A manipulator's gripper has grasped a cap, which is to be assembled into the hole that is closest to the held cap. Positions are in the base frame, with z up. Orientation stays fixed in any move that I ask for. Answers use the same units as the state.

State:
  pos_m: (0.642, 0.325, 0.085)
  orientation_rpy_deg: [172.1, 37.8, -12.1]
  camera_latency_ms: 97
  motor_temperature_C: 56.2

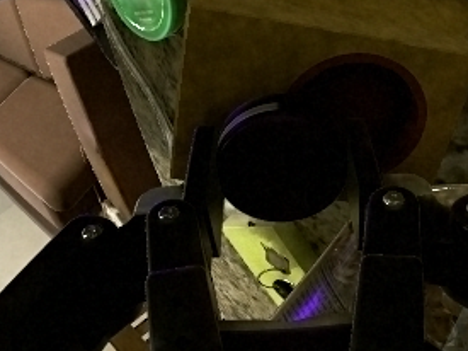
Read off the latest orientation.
[172.1, 37.8, -12.1]

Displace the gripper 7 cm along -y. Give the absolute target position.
(0.642, 0.255, 0.085)
